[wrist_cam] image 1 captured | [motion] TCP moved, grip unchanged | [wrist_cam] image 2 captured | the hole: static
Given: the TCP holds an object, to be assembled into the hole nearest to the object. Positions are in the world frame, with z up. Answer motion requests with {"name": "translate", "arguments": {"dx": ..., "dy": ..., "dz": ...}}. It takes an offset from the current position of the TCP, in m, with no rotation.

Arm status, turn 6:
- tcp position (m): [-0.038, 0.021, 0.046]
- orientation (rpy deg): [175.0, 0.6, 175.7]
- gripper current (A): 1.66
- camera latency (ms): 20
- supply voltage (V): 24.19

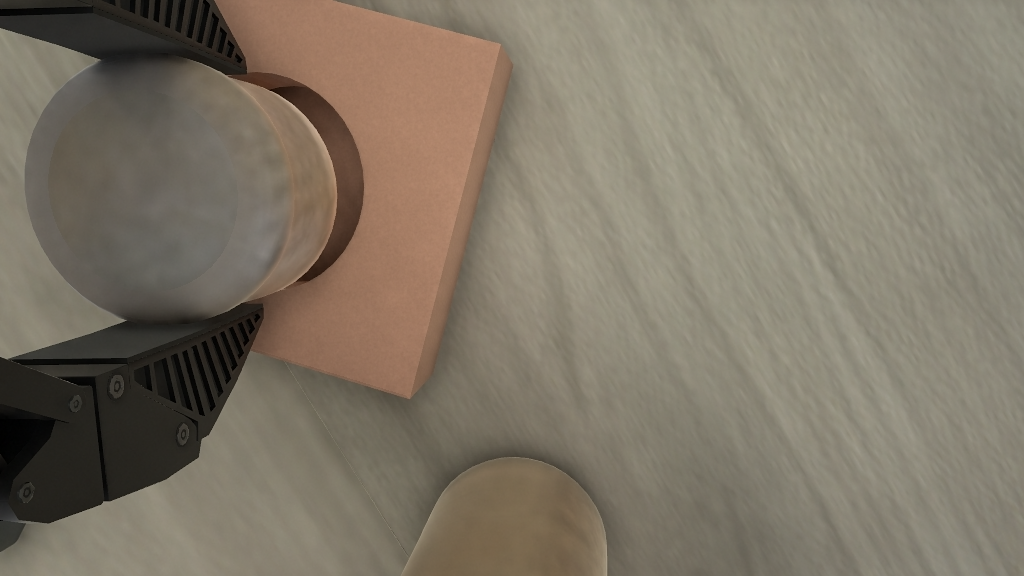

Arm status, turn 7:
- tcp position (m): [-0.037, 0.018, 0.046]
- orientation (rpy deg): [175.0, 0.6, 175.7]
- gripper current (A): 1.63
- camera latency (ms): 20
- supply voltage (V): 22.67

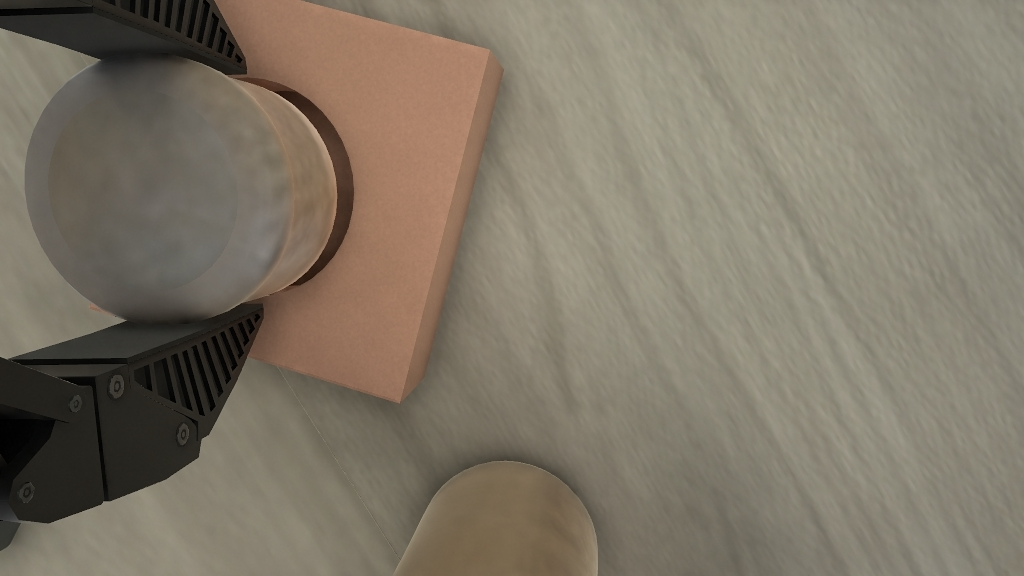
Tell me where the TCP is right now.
[-0.037, 0.018, 0.046]

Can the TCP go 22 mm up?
{"name": "translate", "arguments": {"dx": 0.000, "dy": 0.000, "dz": 0.022}}
